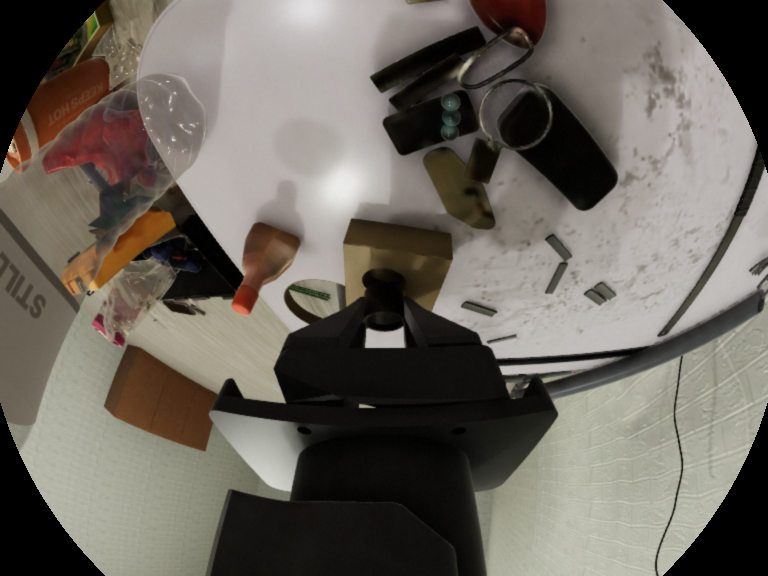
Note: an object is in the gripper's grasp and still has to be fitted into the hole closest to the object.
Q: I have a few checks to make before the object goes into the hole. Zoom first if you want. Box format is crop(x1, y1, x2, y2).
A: crop(330, 240, 430, 340)
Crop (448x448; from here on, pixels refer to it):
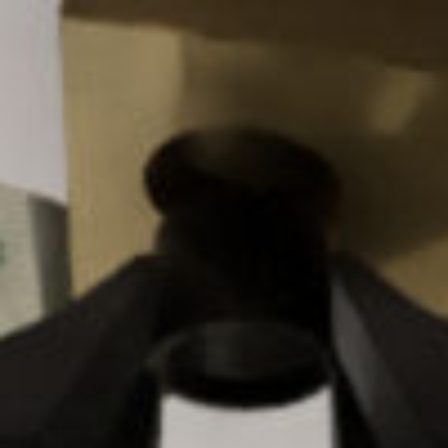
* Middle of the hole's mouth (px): (243, 192)
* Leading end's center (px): (243, 242)
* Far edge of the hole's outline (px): (234, 250)
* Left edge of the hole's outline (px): (143, 176)
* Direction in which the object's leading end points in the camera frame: [0.00, -0.81, 0.59]
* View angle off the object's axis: 55 degrees
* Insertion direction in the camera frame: [0.13, -0.79, 0.60]
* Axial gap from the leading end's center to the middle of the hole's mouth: 3 mm
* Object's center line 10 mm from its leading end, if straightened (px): (233, 305)
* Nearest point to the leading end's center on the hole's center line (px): (240, 208)
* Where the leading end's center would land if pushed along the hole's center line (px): (246, 227)
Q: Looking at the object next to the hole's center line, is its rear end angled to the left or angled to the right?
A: Right
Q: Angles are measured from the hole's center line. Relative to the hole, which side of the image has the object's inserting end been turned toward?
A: Left
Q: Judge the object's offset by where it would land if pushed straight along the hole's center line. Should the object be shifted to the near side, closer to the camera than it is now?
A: Yes
